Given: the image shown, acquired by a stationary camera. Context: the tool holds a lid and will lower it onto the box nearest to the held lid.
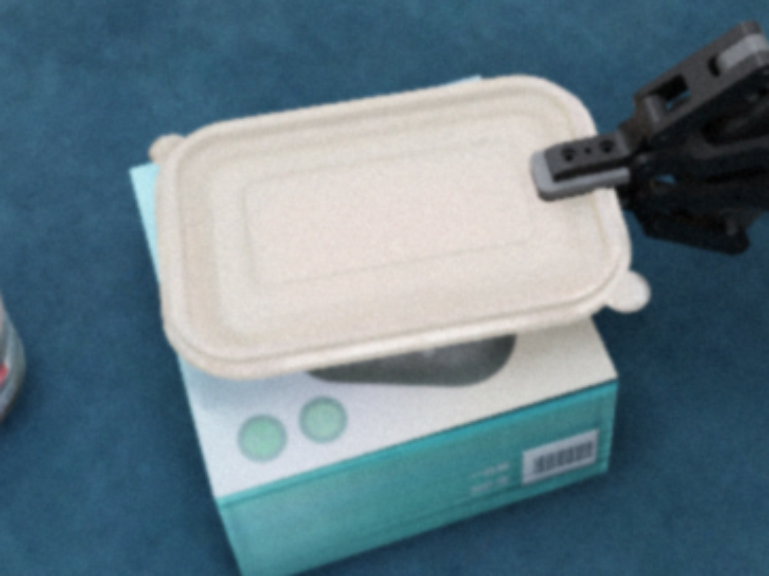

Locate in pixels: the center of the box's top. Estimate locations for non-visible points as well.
(361, 268)
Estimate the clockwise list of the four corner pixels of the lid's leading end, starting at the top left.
(150, 138), (575, 69), (650, 309), (167, 395)
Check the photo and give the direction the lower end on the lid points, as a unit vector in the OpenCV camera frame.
[0.02, 0.62, 0.78]
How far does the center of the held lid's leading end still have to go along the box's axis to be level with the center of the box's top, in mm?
29.1 mm
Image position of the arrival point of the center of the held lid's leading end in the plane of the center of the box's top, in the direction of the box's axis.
(390, 257)
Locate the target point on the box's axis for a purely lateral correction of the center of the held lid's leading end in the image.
(358, 231)
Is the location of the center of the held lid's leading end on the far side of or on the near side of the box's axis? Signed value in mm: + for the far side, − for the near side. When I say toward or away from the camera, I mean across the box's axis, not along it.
4.6
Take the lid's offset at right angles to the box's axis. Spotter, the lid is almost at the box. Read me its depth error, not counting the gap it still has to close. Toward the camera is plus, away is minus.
-4.6 mm
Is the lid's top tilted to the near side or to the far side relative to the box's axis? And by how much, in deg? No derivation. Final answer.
4 degrees to the far side
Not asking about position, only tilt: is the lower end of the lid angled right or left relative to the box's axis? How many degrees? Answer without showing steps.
2 degrees right
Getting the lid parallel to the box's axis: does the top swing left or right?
right
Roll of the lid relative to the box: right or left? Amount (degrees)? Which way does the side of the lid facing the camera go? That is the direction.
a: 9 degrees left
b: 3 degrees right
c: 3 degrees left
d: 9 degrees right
a
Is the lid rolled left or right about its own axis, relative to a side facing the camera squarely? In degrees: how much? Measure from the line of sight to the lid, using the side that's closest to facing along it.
3 degrees right
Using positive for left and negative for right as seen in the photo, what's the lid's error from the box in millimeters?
-12.6 mm
